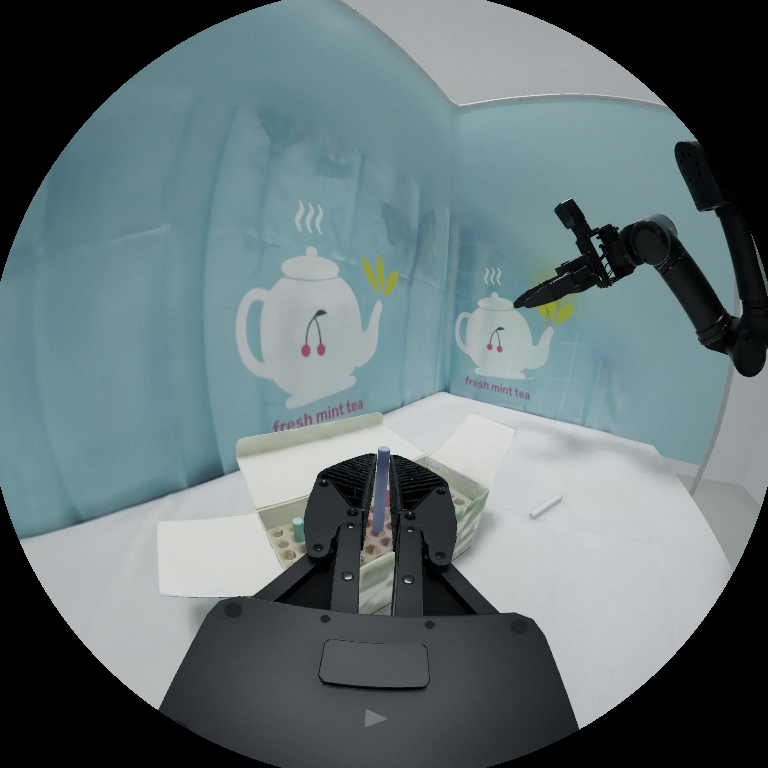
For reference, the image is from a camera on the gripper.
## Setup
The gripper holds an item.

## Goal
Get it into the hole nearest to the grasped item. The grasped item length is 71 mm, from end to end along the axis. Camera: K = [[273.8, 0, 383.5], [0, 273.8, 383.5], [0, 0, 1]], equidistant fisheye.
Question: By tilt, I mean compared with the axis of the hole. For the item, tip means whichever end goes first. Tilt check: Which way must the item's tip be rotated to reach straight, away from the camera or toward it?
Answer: The tip must be rotated 2° away from the camera.
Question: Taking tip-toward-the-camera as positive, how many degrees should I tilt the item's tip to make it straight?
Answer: -2 degrees
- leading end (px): [377, 528]
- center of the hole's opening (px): [379, 532]
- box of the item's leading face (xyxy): [372, 525, 383, 532]
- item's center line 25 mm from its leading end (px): [379, 504]
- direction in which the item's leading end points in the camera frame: [-0.07, 0.97, 0.22]
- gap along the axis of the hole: 2 mm
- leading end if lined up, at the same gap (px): [379, 531]
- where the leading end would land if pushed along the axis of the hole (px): [377, 530]
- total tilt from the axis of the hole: 2 deg
